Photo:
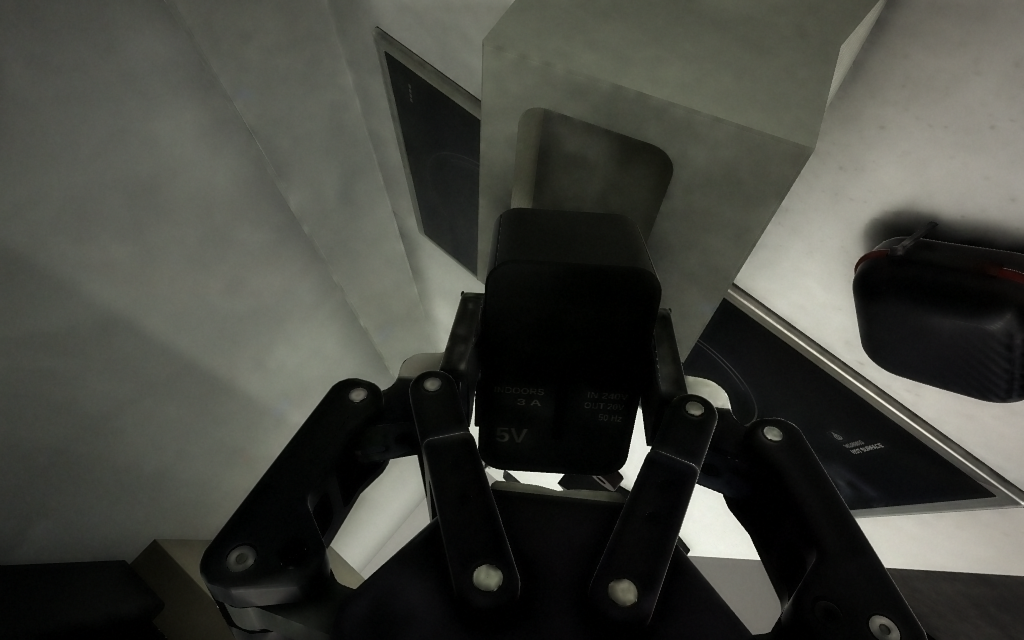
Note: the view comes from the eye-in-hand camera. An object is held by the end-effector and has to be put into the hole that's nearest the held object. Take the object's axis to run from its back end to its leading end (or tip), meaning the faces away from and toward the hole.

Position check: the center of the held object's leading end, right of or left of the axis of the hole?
Right

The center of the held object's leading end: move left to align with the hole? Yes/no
Yes

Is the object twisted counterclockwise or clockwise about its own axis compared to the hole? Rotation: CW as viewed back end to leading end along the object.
Counterclockwise

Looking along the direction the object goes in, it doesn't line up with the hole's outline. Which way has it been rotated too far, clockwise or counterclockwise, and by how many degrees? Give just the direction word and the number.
counterclockwise 6

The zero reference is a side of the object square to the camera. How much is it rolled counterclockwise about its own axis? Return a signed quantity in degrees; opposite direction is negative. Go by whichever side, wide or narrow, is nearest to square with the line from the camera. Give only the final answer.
-9

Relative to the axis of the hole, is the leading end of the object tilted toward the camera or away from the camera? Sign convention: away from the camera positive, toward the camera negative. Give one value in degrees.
30

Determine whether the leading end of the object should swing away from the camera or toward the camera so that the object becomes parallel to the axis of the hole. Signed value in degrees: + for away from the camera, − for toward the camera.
-30

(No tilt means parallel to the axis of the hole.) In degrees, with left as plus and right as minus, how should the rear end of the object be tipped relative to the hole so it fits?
+14°

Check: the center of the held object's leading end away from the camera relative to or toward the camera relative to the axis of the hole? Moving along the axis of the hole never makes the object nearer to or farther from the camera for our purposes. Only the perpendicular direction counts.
Away

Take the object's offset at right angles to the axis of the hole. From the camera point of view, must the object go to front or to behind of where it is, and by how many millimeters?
To front, 22.0 mm
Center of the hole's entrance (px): [578, 216]
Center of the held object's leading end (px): [557, 312]
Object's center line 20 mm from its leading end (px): [559, 343]
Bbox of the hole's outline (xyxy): [506, 99, 680, 306]
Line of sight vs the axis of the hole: 48 degrees
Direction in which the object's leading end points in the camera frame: [0.03, -0.51, 0.86]
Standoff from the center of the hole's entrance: 23.8 mm
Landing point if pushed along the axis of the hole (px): [581, 263]
